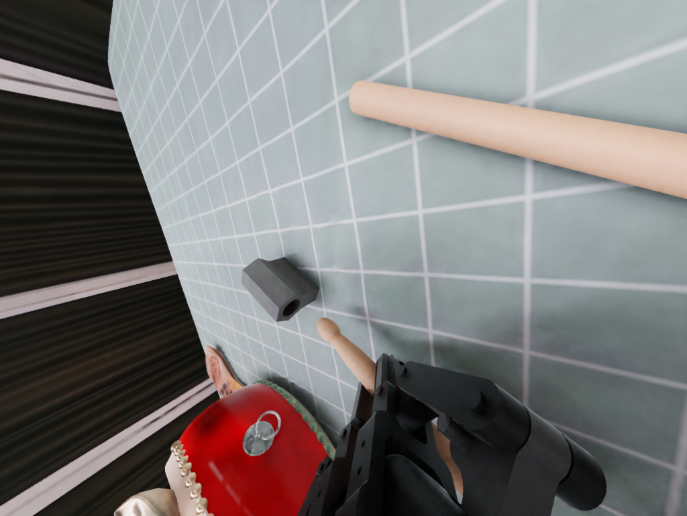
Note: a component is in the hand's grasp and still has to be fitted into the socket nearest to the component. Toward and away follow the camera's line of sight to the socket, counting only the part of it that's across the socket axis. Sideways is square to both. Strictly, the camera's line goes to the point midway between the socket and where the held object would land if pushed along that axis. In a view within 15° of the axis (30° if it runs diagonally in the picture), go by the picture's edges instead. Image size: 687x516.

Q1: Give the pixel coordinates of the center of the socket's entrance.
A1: [291, 307]
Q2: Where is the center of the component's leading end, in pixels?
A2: [319, 320]
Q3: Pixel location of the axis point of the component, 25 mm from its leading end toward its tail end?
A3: [342, 345]
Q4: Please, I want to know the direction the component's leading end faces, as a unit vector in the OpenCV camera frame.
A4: [-0.70, -0.58, 0.42]
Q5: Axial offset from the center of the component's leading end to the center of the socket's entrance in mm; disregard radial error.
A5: 28.6 mm
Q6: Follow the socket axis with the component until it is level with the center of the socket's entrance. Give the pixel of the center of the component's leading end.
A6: [295, 297]
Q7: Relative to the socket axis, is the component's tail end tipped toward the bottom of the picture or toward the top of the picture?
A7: Down
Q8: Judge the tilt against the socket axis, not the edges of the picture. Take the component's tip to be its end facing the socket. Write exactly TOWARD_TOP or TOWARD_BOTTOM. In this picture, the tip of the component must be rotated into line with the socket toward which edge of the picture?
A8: TOWARD_BOTTOM
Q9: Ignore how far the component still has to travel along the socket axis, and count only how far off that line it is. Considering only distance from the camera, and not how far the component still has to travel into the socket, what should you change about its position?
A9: Move it farther from the camera
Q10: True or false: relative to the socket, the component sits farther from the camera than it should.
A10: False
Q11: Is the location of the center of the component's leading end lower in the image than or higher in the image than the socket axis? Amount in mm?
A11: 8.0 mm higher
